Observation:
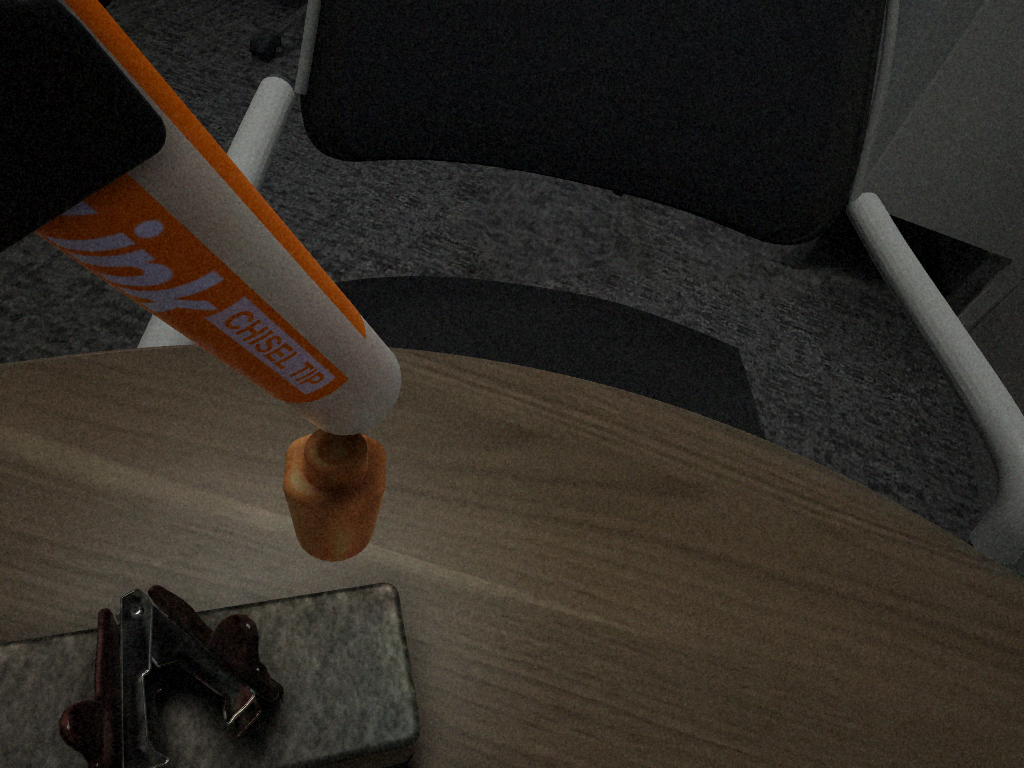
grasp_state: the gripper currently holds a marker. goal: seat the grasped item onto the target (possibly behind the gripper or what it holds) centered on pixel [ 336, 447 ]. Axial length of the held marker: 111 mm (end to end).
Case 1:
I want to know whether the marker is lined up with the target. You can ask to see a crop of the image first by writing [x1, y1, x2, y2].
[190, 210, 540, 560]
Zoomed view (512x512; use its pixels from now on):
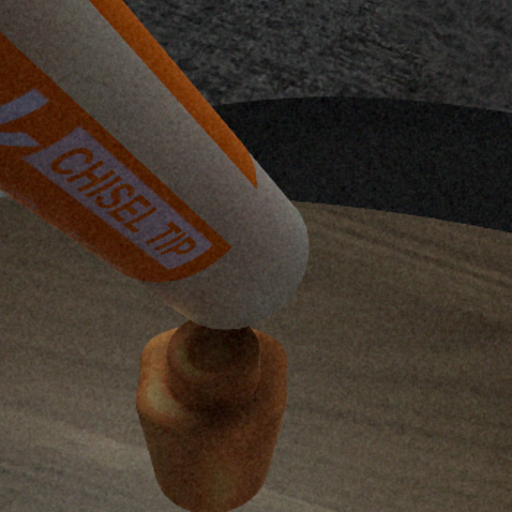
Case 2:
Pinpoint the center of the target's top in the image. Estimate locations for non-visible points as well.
[214, 347]
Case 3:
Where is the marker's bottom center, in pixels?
[237, 257]
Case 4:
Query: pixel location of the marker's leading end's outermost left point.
[165, 267]
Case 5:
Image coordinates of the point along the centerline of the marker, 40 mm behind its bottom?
[36, 75]
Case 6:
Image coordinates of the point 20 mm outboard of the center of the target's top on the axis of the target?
[215, 239]
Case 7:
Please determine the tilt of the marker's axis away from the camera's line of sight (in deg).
32°
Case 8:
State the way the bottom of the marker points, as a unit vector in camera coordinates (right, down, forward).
[0.18, 0.36, 0.92]
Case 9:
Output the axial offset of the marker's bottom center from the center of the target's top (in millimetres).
11 mm
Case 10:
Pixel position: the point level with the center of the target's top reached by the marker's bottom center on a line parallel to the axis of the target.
[234, 314]
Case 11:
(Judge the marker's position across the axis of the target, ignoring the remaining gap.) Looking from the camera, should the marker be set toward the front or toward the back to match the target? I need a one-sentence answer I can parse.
It should be set toward the front.
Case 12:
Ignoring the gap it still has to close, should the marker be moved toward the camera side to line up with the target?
Yes
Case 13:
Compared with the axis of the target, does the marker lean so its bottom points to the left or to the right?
Right
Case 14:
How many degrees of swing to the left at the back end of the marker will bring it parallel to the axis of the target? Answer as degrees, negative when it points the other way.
-24
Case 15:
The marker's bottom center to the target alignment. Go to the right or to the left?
Left
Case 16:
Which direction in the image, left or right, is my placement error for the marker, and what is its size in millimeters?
Right, 2 mm
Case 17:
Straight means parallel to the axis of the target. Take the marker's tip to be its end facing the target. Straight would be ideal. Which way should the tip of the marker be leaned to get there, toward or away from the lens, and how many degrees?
Toward the lens, 17°
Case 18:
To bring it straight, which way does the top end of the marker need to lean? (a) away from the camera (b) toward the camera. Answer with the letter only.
a
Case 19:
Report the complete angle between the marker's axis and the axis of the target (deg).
29°
